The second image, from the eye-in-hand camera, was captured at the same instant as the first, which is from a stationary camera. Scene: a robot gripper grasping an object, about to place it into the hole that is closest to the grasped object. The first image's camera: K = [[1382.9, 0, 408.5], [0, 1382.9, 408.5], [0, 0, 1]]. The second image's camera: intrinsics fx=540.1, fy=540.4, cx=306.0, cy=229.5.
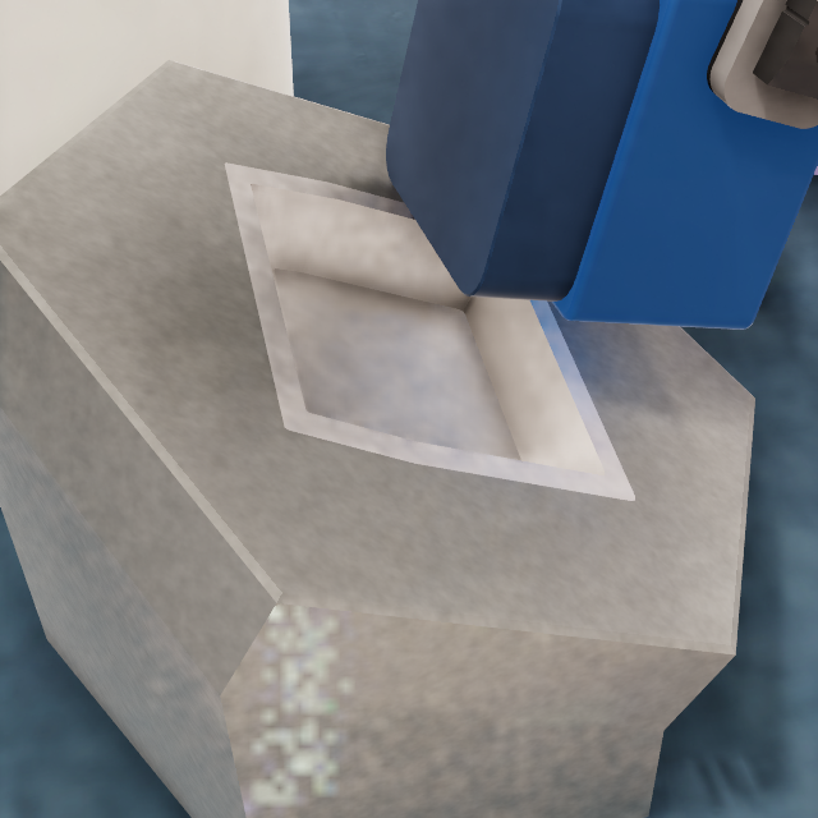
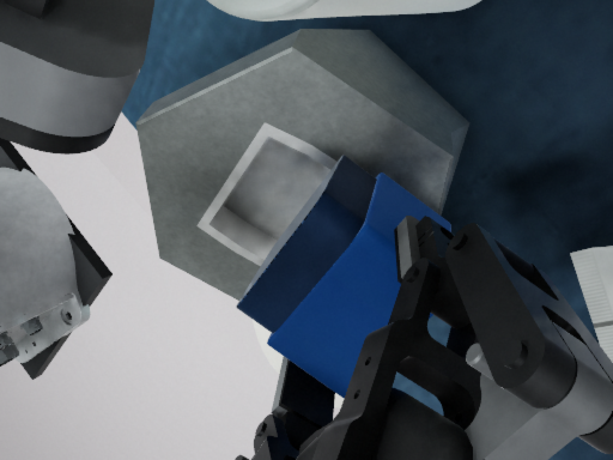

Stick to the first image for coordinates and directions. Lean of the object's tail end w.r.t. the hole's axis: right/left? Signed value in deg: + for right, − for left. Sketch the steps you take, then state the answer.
Leading end at (553, 245)
30 mm back along its center line: (596, 102)
If it were straight, that would be at (632, 121)
The difference has a component of 40.1 px left
At about 5.36 px/mm, that's 40.1 / 5.36 = 7.5 mm
Its tail end leans asin(7.5 / 30) = 14° that way, so its leading end points right
=> -14
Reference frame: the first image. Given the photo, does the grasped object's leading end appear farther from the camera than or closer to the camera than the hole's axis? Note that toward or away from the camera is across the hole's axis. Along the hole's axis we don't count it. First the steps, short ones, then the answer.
The first image: leading end at (553, 245), hole at (420, 320)
The second image: leading end at (356, 236), hole at (288, 214)
Let g be the gap along the axis, d the offset away from the first image's camera, and s the offset to the right in the first image
s ≈ 13.9 mm
In the first image it looks 26.2 mm out along the axis: 0.85 g + 0.52 d - 0.02 s = 26.2
In the second image it looks 0.7 mm out along the axis: 0.62 g - 0.49 d + 0.62 s = 0.7
Solving: g = 12.0 mm, d = 31.3 mm
=> farther
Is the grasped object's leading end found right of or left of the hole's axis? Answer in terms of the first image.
right
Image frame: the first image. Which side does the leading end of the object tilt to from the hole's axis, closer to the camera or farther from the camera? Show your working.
If it were straight, the object would be seen about 64° from end-on
It's seen about 67° from end-on
Its tail end leans 67 - 64 = 3° farther from the camera, so its leading end points closer to the camera
=> closer
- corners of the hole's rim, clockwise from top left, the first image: (248, 175), (504, 243), (606, 476), (309, 422)
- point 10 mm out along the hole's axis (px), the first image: (445, 279)
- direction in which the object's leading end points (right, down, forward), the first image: [-0.22, 0.83, 0.52]
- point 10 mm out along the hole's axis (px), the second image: (284, 227)
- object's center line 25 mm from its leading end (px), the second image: (349, 260)
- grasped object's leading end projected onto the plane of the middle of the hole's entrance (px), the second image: (358, 221)
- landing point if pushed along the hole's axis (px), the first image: (524, 290)
